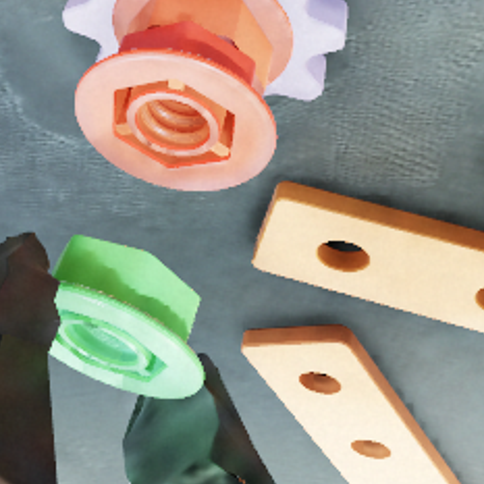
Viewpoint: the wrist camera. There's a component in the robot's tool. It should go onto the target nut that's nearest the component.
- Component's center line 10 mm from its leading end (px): (106, 331)
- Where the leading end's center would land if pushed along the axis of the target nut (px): (148, 199)
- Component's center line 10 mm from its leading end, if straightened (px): (112, 331)
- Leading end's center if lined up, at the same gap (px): (149, 209)
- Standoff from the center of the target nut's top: 16.8 mm

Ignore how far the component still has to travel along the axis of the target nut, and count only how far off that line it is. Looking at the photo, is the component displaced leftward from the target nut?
Yes

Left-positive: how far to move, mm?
-0.7 mm
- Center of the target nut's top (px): (171, 128)

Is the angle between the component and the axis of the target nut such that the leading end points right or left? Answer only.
Right

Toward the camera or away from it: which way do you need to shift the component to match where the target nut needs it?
Toward

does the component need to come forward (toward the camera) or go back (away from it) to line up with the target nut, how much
forward, 21.8 mm
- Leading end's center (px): (126, 278)

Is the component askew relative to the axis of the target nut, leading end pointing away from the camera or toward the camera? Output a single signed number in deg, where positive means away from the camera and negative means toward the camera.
-7

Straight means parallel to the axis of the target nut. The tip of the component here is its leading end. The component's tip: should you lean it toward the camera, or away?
away
